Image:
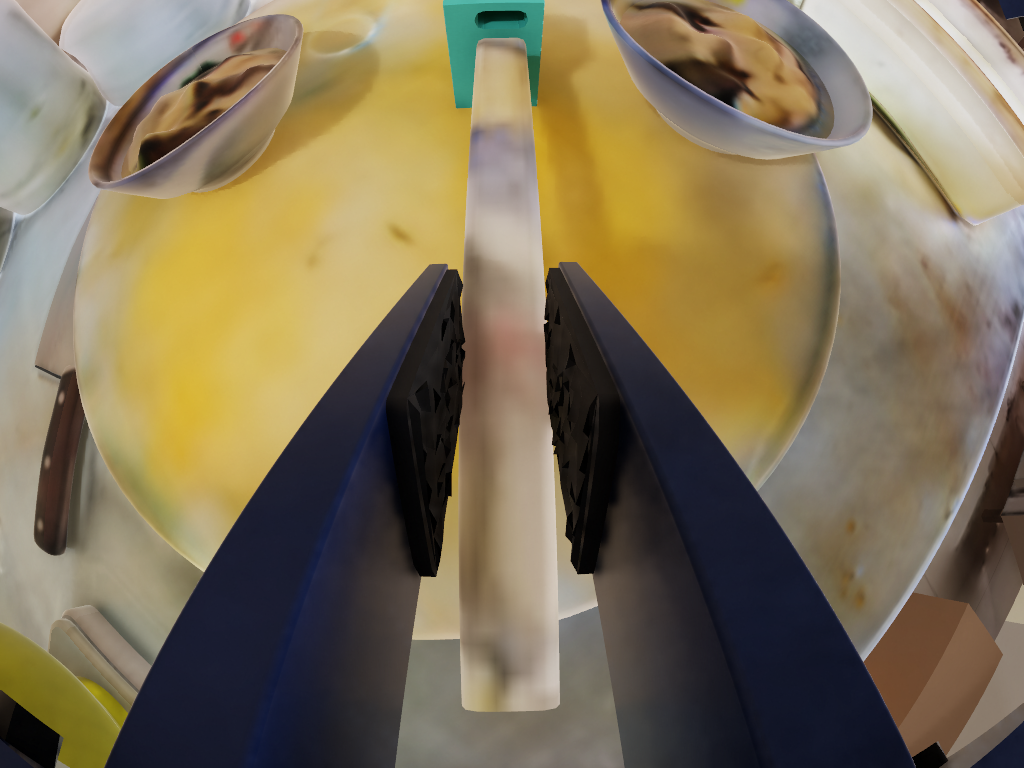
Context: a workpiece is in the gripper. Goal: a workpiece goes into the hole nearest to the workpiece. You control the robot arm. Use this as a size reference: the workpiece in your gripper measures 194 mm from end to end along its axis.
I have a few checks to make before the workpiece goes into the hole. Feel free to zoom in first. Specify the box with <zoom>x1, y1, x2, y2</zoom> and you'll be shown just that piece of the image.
<zoom>420, 0, 640, 220</zoom>
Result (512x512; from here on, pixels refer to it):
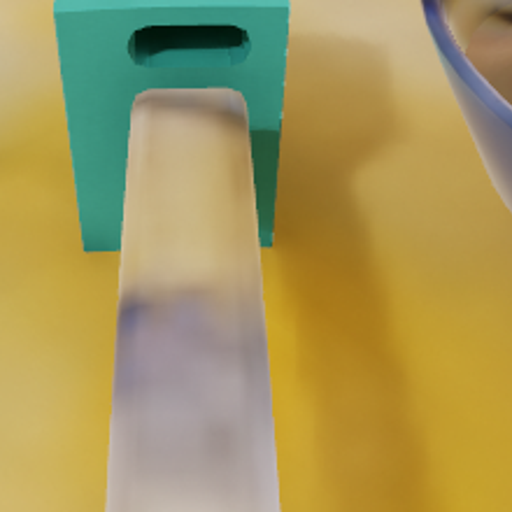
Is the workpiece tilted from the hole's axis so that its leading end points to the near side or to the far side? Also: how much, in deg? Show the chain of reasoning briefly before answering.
If it were straight, the workpiece would be seen about 36° from end-on
It's seen about 28° from end-on
Its back end leans 36 - 28 = 8° to the near side, so its leading end points to the far side
=> far side, 8°
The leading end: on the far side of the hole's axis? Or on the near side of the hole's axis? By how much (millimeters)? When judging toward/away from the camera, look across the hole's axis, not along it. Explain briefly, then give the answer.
Leading end at (189, 105), hole at (189, 46)
Gap along the axis ≈ 14.6 mm
Pushed straight in, it lands at (188, 58)
Its miss has a component of 12.7 px to the far side
Scale that way ≈ 4.57 px/mm
Offset = 12.7 / 4.57 = 2.8 mm
=> far side, 2.8 mm
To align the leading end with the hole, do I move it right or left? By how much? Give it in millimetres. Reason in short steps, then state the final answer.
Leading end at (189, 105), hole at (189, 46)
Gap along the axis ≈ 14.6 mm
Pushed straight in, it lands at (188, 58)
Its miss has a component of 1.6 px left
Scale that way ≈ 6.08 px/mm
Offset = 1.6 / 6.08 = 0.3 mm
=> right, 0.3 mm
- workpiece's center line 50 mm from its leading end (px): (190, 282)
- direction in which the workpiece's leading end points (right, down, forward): [-0.02, -0.94, 0.34]
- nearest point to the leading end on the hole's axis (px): (190, 92)
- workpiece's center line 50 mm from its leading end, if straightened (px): (195, 322)
